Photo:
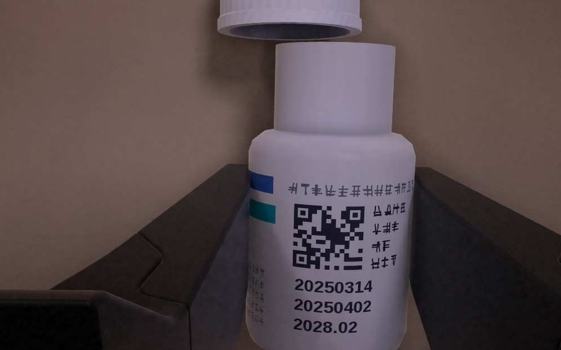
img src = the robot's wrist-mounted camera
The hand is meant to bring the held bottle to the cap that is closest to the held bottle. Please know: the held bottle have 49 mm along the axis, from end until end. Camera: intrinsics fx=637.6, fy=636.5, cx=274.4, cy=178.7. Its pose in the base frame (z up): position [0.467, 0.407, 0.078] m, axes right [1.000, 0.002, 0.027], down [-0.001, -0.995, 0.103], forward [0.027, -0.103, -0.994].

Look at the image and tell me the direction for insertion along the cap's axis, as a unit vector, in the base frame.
[0.01, 1.00, 0.00]
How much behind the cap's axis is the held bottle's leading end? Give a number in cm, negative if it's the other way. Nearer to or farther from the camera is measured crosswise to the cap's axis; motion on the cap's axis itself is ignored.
-0.84
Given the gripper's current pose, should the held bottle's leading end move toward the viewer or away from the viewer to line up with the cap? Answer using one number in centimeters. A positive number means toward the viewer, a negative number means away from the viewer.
-0.84
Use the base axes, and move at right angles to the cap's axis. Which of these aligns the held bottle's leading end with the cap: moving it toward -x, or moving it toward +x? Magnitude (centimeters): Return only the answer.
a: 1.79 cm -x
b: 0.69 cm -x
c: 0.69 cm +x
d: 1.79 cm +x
b
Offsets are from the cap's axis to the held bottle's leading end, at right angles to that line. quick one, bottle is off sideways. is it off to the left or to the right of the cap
to the right
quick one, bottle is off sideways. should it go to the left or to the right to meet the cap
to the left
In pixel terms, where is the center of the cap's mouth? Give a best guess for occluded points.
[289, 32]
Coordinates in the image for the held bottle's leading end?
[335, 46]
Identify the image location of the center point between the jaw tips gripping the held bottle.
[314, 194]
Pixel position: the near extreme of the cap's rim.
[287, 23]
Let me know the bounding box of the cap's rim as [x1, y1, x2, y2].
[228, 23, 350, 39]
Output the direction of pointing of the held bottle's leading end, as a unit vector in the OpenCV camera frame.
[0.02, -0.99, -0.14]
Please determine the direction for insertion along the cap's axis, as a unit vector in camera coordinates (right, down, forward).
[0.01, -0.99, -0.10]
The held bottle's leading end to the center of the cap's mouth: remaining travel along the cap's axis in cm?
0.33 cm
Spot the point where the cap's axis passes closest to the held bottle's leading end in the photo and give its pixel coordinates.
[289, 51]
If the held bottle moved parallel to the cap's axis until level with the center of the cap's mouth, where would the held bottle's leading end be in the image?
[335, 25]
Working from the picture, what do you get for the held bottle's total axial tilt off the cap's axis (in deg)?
2
